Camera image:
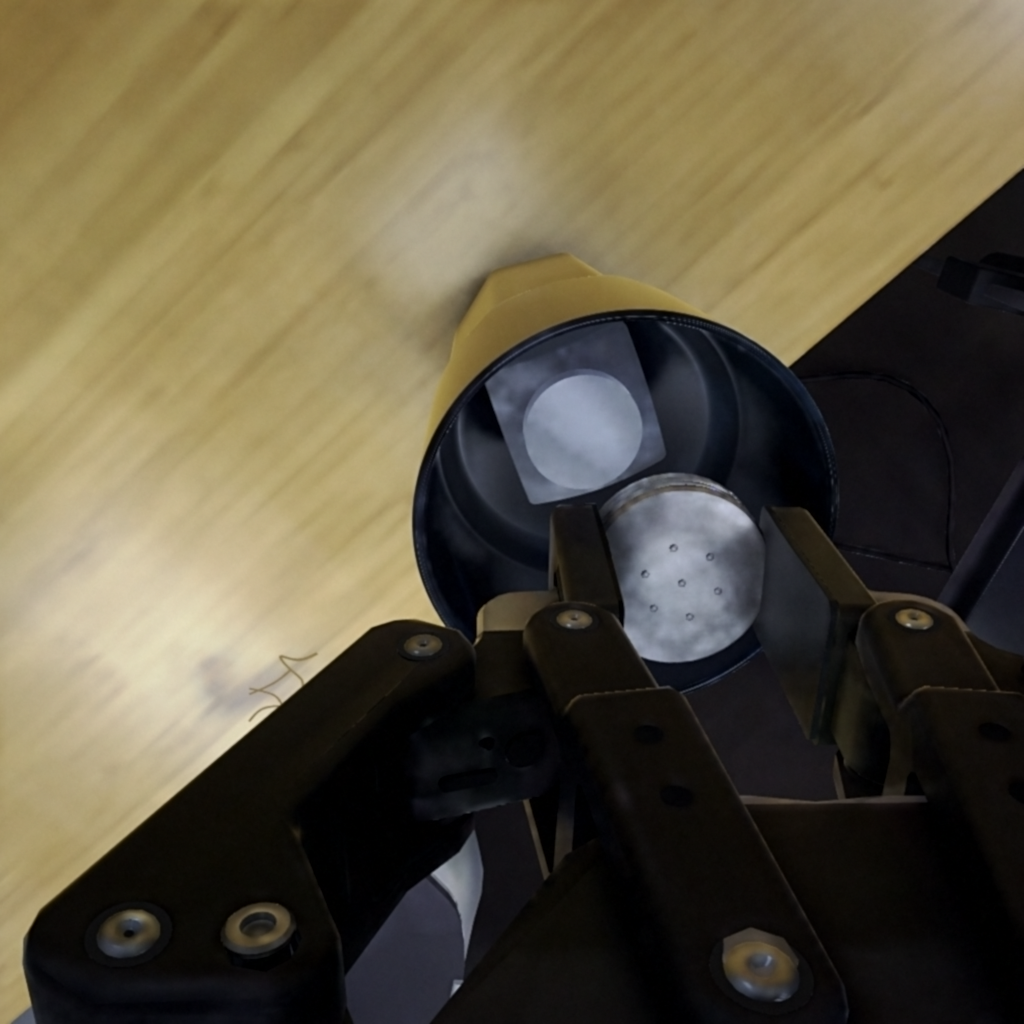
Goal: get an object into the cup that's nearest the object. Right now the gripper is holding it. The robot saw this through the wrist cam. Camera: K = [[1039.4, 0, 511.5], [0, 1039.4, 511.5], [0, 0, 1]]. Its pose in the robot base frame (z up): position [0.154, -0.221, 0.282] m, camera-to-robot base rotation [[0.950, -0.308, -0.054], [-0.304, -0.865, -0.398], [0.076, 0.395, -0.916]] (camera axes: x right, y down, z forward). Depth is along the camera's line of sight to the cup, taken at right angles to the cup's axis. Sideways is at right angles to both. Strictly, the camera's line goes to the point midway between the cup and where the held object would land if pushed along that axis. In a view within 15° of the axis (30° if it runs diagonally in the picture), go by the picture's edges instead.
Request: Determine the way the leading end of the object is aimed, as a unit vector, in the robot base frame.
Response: [0.01, -0.11, -0.99]
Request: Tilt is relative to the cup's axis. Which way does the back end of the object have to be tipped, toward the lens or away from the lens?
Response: Away from the lens
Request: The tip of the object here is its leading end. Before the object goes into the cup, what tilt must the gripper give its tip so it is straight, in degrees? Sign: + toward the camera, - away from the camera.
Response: +6°
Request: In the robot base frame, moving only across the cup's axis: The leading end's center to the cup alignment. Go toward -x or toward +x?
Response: -x
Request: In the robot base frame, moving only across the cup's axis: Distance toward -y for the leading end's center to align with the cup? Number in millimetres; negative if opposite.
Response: -3
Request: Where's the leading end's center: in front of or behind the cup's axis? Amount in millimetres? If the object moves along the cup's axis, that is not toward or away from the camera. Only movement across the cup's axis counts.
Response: 3 mm behind
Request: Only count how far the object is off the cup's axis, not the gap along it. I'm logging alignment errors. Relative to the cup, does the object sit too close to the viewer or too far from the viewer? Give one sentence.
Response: It sits too far from the viewer.
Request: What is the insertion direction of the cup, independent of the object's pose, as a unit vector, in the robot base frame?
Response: [0.00, 0.00, -1.00]
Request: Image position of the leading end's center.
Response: [670, 560]
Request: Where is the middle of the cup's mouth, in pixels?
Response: [628, 524]
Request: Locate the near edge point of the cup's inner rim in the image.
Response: [543, 343]
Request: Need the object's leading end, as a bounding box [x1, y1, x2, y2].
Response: [580, 473, 759, 643]
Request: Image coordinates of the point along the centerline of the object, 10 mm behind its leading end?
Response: [681, 581]
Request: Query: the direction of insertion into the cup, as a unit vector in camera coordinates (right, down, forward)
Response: [-0.08, -0.39, 0.92]
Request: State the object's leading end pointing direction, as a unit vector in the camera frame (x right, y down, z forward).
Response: [-0.04, -0.30, 0.95]
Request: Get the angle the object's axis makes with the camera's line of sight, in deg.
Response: 23
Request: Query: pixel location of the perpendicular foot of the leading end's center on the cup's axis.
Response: [641, 553]
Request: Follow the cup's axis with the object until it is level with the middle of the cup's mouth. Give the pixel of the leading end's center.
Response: [656, 531]
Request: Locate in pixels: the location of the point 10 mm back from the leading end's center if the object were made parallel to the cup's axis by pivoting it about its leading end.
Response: [683, 587]
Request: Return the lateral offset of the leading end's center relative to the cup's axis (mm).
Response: 5
